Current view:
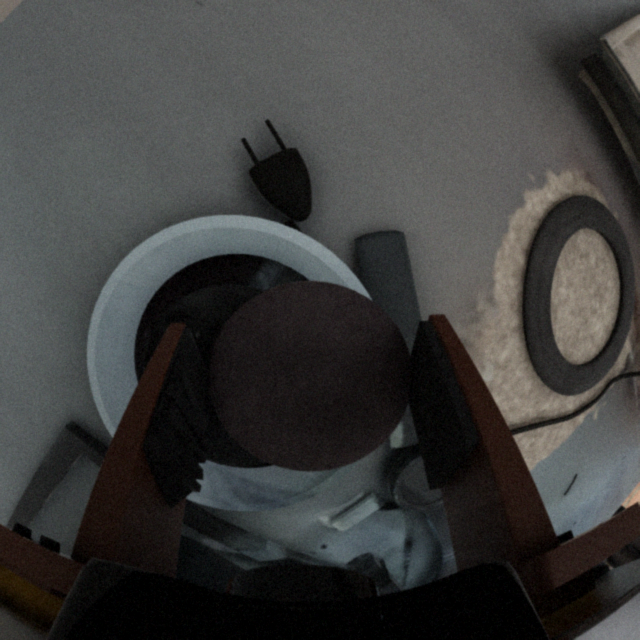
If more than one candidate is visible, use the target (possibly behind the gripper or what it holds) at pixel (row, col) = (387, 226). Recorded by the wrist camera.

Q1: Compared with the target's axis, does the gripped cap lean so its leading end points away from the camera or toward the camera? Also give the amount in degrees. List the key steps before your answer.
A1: Leading end at x=310, y=382
10 mm back along its center line: x=310, y=396
If it were straight, that would be at x=312, y=395
The difference has a component of 0.8 px away from the camera
At about 3.58 px/mm, that's 0.8 / 3.58 = 0.2 mm
Its tail end leans asin(0.2 / 10) = 1° that way, so its leading end points toward the camera
Answer: 1° toward

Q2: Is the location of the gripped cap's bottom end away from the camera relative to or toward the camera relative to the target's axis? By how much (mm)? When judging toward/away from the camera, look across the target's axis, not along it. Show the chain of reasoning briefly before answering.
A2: Leading end at x=310, y=382, target at x=226, y=387
Gap along the axis ≈ 12.7 mm
Pushed straight in, it lands at x=307, y=368
Its miss has a component of 35.6 px toward the camera
Scale that way ≈ 2.84 px/mm
Offset = 35.6 / 2.84 = 12.5 mm
Answer: 12.5 mm toward

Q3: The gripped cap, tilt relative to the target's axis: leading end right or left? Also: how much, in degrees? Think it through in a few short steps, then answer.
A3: Leading end at x=310, y=382
10 mm back along its center line: x=310, y=396
If it were straight, that would be at x=312, y=395
The difference has a component of 2.4 px left
At about 3.84 px/mm, that's 2.4 / 3.84 = 0.6 mm
Its tail end leans asin(0.6 / 10) = 3° that way, so its leading end points right
Answer: 3° right
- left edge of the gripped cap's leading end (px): x=213, y=358
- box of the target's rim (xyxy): [96, 227, 379, 504]
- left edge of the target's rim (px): x=95, y=350
